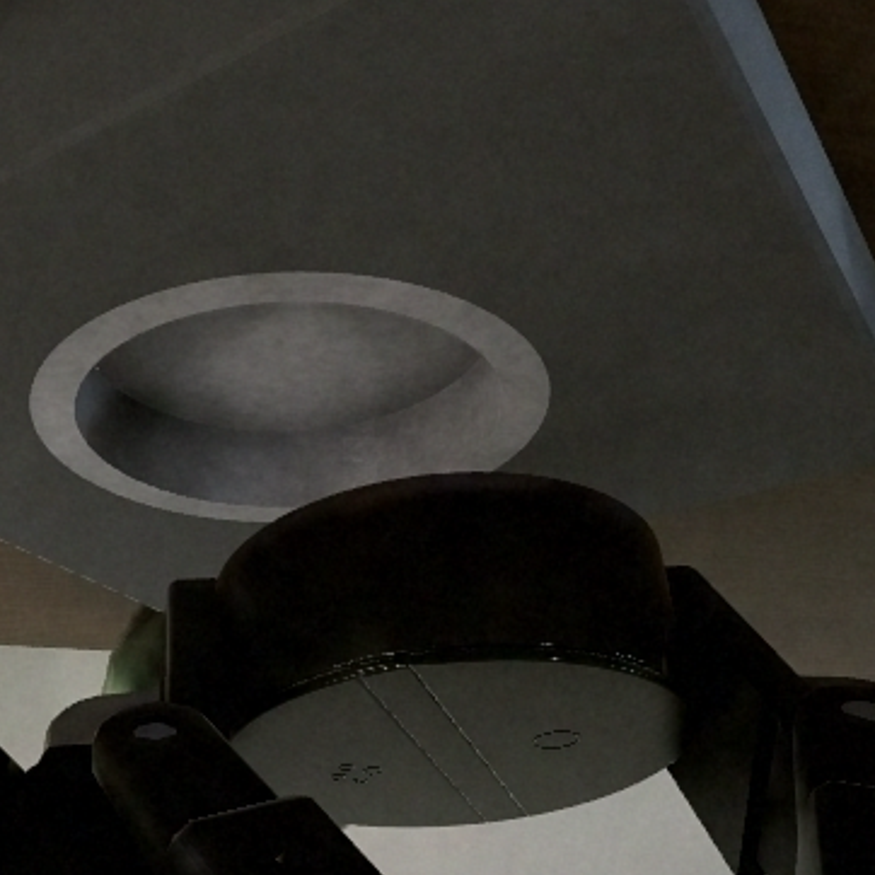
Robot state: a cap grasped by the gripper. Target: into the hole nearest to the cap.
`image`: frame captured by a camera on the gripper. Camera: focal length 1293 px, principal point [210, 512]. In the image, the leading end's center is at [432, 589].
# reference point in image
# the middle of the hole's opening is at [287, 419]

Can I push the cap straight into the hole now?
No. Tilt the cap's tail end 2° to the left and 7° away from the viewer, pivoting on its leading end. Move the cap 18.0 mm to the left. Then guide it straight in.

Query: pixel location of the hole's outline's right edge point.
[503, 408]

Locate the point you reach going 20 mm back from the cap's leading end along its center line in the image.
[451, 738]

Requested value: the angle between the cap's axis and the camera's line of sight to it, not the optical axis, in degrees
63°

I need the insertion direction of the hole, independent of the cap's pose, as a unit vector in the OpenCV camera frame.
[0.01, -0.91, 0.41]

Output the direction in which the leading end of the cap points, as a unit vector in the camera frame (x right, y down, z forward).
[-0.02, -0.86, 0.52]

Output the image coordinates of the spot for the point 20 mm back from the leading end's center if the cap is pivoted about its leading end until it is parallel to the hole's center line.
[443, 745]

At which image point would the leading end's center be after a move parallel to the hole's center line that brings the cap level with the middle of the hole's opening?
[420, 410]

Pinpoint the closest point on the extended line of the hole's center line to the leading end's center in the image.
[291, 596]
